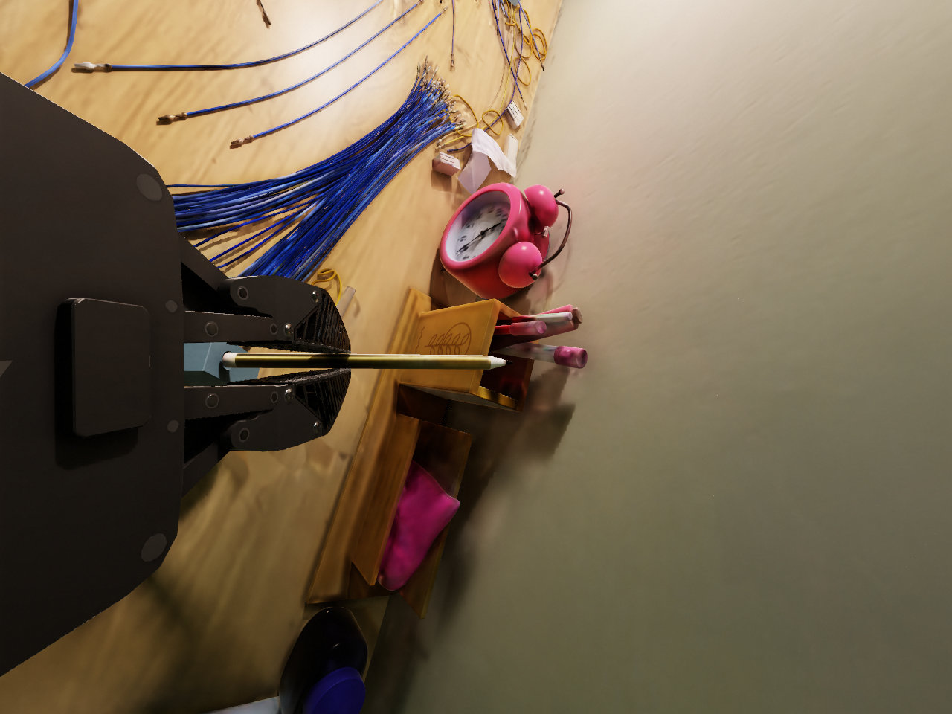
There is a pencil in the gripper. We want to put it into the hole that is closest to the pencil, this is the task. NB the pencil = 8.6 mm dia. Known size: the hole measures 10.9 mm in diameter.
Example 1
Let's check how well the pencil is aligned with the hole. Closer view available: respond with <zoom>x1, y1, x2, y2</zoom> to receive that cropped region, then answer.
<zoom>190, 320, 290, 420</zoom>
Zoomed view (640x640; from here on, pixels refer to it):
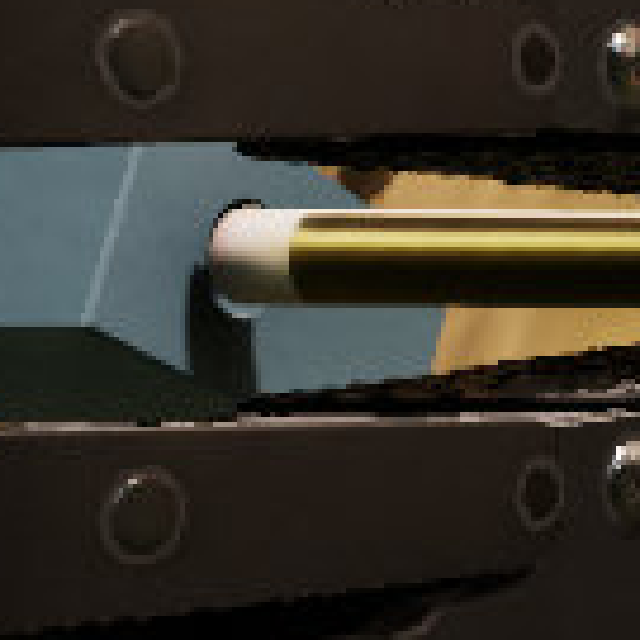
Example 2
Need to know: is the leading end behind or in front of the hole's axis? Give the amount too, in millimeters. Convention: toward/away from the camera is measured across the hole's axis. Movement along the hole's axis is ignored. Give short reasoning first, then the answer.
Leading end at (232, 256), hole at (245, 258)
Gap along the axis ≈ 2.0 mm
Pushed straight in, it lands at (207, 256)
Its miss has a component of 38.1 px toward the viewer
Scale that way ≈ 7.34 px/mm
Offset = 38.1 / 7.34 = 5.2 mm
So: 5.2 mm in front
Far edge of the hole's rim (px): (283, 258)
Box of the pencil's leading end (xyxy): [200, 208, 262, 305]
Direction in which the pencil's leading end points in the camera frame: [-0.99, -0.01, -0.12]
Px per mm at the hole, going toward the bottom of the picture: 11.1
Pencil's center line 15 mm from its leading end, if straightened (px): (413, 258)
